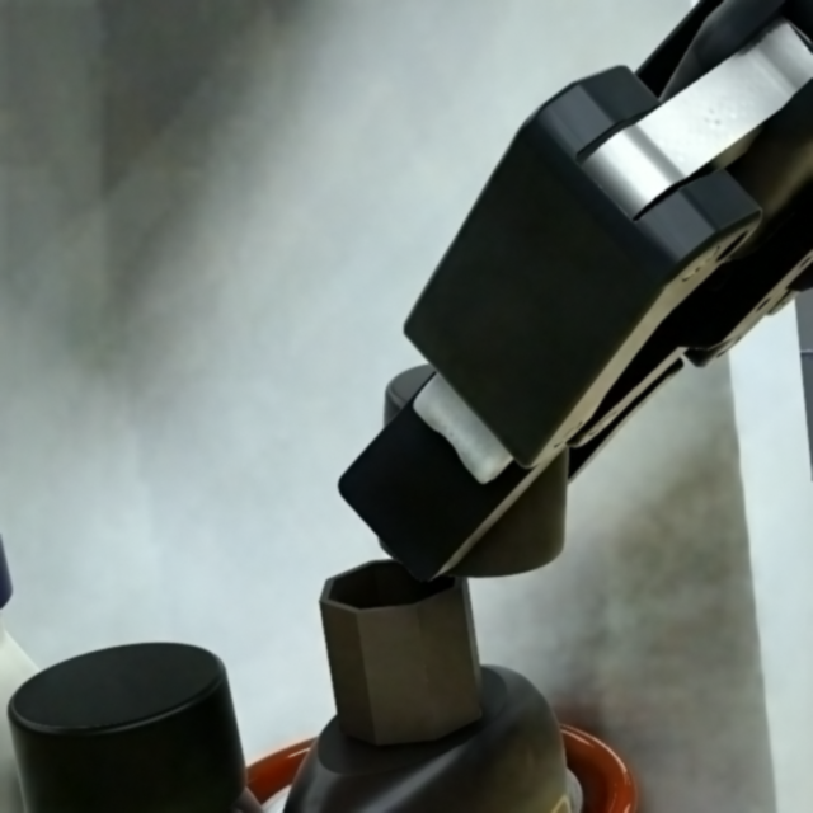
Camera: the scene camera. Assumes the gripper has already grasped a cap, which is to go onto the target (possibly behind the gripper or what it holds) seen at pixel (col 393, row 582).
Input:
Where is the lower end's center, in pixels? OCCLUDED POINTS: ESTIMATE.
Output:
(470, 541)
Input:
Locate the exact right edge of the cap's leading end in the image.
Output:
(565, 541)
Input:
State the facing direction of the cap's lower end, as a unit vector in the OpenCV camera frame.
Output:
[-0.02, 0.94, 0.33]
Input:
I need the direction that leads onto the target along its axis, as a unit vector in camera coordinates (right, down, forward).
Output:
[0.14, 0.95, 0.28]
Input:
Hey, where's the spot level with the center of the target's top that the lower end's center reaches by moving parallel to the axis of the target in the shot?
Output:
(476, 578)
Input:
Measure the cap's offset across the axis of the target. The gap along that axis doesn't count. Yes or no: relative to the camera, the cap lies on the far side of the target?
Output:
No
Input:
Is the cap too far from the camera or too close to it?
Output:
Too close to the camera, by 3.9 mm.
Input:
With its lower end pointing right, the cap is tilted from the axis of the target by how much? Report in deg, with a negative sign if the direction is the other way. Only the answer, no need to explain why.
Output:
-9
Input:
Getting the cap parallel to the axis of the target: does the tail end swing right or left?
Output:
Left
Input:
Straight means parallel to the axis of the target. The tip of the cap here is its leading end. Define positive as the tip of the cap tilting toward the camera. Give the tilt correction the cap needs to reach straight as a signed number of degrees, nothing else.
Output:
3
